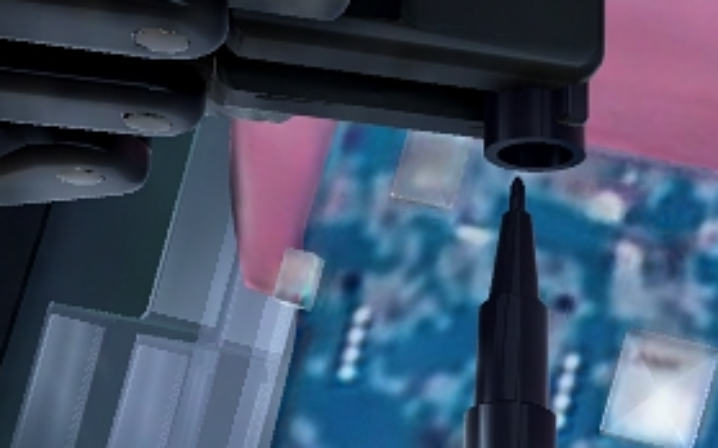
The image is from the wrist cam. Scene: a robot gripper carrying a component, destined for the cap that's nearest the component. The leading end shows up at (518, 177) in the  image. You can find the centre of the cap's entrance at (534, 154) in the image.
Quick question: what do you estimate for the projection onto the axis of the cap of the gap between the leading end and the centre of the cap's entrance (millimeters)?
2.6

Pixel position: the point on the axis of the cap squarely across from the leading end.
(534, 178)

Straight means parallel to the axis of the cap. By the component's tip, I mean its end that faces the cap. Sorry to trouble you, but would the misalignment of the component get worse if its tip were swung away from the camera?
Yes

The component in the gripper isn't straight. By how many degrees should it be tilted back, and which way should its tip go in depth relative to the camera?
6°, tip toward the camera

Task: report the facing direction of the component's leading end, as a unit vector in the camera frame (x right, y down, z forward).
[0.02, -0.98, 0.19]

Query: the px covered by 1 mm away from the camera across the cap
3.2

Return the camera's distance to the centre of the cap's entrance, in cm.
18.2 cm

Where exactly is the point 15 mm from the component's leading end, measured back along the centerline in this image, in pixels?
(514, 310)
